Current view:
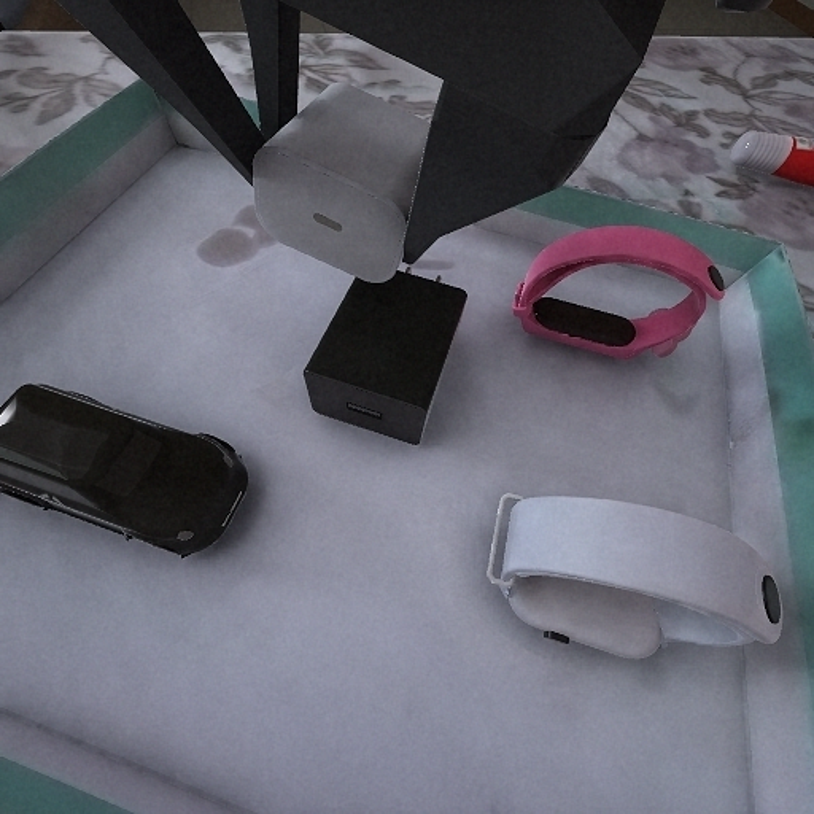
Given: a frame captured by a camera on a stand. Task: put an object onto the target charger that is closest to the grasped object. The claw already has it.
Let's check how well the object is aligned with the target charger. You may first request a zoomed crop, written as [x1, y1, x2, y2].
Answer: [160, 50, 590, 480]
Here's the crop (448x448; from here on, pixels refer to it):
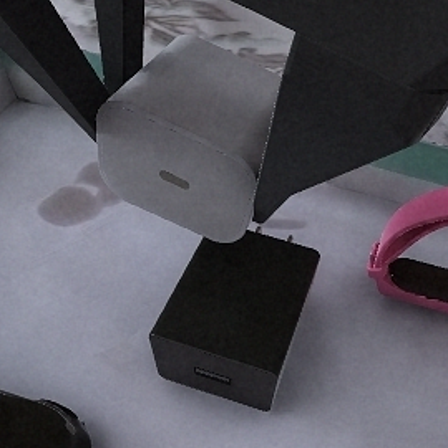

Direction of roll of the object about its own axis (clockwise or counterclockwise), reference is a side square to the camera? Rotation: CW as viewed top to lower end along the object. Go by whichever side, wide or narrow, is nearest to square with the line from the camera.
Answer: Clockwise

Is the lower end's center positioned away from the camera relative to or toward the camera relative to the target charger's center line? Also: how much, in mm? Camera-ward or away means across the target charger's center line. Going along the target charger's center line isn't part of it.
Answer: 28 mm away

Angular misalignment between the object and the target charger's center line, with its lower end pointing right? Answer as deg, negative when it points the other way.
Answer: -11

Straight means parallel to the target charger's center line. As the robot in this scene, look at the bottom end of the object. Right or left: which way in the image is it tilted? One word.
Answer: left

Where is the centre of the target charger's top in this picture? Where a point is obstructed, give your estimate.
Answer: (240, 288)

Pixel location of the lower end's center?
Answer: (197, 181)

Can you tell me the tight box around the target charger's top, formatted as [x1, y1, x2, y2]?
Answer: [147, 218, 320, 374]

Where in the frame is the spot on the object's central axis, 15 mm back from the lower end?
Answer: (205, 136)

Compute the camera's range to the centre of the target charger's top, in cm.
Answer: 13.9 cm

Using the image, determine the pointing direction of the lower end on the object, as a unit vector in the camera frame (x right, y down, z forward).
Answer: [-0.26, 0.47, 0.84]

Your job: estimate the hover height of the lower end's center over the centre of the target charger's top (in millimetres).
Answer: 17

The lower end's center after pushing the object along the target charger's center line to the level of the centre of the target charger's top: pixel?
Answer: (200, 224)
